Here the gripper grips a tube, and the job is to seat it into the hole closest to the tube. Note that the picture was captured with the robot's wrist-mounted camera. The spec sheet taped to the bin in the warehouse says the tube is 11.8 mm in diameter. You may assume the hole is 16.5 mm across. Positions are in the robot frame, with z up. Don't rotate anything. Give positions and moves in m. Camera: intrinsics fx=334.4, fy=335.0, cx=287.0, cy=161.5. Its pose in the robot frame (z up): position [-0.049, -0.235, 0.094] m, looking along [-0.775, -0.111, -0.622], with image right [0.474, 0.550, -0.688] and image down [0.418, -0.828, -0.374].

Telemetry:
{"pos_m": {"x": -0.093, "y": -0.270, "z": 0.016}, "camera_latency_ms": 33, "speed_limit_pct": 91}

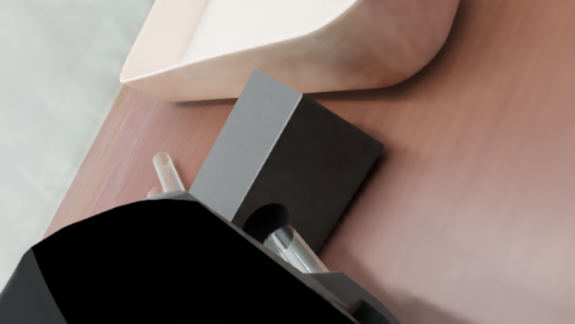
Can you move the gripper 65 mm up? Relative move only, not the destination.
{"x": 0.000, "y": 0.000, "z": 0.065}
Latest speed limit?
91%
